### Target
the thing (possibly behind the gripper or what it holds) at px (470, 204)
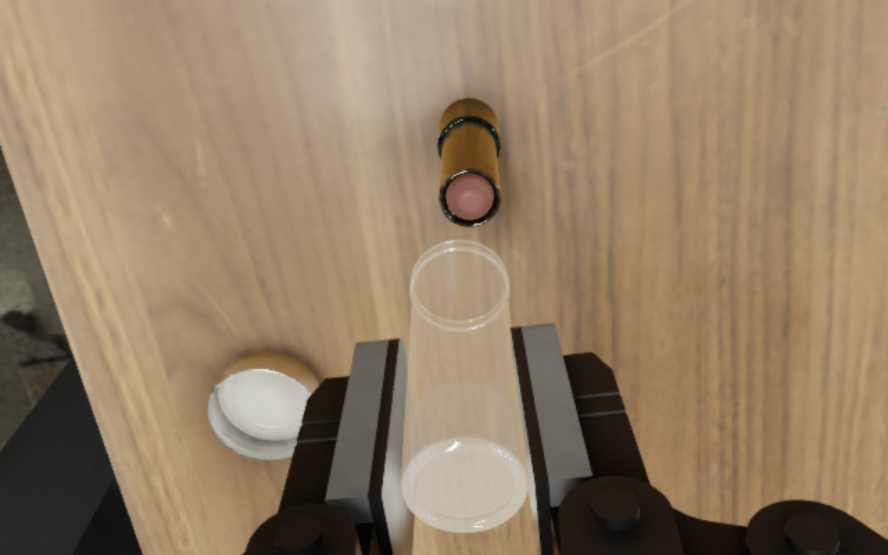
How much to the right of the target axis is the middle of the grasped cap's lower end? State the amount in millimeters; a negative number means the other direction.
-2.3
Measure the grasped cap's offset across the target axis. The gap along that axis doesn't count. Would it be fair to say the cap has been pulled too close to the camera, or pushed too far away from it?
pulled
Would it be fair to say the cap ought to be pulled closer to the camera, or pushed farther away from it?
pushed
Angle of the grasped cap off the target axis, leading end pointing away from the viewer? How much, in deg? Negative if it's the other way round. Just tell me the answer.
-5
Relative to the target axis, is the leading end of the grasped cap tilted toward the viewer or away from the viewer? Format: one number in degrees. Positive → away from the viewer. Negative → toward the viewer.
-5
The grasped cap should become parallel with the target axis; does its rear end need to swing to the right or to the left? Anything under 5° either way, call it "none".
none
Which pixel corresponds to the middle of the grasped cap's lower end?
[459, 281]
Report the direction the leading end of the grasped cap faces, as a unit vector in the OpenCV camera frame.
[0.00, -0.52, 0.85]
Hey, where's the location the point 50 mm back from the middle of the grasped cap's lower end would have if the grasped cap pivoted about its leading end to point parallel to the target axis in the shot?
[457, 454]
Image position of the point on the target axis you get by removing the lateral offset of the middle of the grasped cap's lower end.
[471, 302]
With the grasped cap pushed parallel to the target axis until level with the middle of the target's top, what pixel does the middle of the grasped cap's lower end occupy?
[460, 187]
